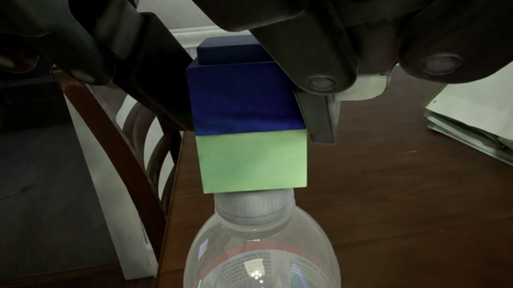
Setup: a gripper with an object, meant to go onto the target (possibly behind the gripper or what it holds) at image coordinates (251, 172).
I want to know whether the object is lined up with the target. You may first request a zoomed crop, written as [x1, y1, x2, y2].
[160, 0, 380, 220]
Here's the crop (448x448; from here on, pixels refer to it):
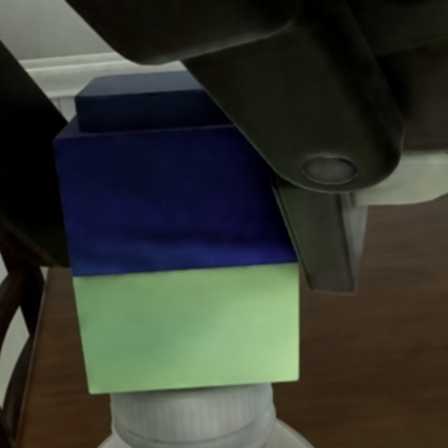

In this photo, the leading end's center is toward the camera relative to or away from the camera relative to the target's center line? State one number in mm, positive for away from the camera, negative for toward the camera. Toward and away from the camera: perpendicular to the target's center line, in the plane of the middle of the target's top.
2.1

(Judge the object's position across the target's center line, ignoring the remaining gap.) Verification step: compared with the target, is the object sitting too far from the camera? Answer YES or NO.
YES

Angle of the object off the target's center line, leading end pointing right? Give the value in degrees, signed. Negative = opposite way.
-1

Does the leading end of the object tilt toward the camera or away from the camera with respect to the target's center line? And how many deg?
toward, 1 deg

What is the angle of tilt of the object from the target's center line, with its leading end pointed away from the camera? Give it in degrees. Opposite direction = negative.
-1

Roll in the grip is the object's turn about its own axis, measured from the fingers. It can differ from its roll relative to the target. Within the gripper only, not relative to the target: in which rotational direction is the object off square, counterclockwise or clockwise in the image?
Counterclockwise

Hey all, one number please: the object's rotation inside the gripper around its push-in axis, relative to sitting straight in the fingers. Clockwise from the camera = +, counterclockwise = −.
-21°
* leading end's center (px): [192, 339]
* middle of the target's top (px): [187, 351]
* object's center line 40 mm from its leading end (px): [175, 101]
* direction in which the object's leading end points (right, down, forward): [0.06, 0.91, 0.40]
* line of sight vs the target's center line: 60 deg
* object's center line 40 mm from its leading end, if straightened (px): [171, 102]
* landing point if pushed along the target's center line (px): [192, 345]
